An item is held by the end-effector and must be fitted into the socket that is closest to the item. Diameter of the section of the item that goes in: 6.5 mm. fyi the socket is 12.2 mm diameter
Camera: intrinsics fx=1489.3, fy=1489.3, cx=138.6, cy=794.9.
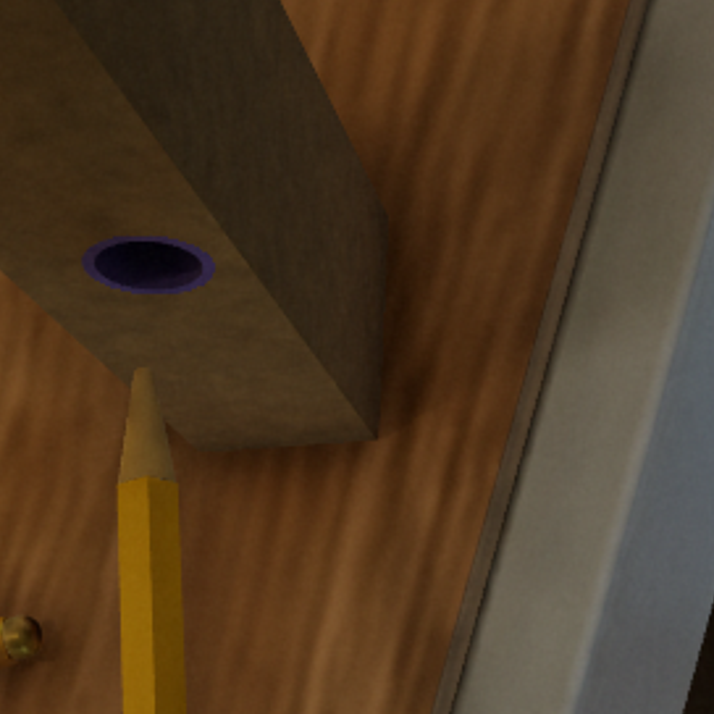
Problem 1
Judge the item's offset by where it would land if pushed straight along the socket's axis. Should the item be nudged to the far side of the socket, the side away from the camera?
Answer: No

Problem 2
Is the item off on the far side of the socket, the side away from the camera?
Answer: Yes

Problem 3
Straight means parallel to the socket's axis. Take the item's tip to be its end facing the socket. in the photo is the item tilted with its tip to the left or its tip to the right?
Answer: left

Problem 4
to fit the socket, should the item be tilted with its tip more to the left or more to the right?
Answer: right

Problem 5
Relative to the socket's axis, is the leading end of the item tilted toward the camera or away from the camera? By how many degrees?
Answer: away, 8.7°
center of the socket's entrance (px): (148, 266)
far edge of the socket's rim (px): (147, 289)
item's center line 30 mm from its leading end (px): (151, 622)
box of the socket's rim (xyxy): [93, 241, 203, 289]
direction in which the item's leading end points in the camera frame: [-0.03, -0.97, 0.24]
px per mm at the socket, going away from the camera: 3.9
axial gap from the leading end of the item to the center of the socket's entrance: 12 mm
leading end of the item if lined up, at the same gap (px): (142, 365)
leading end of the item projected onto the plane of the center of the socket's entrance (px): (149, 272)
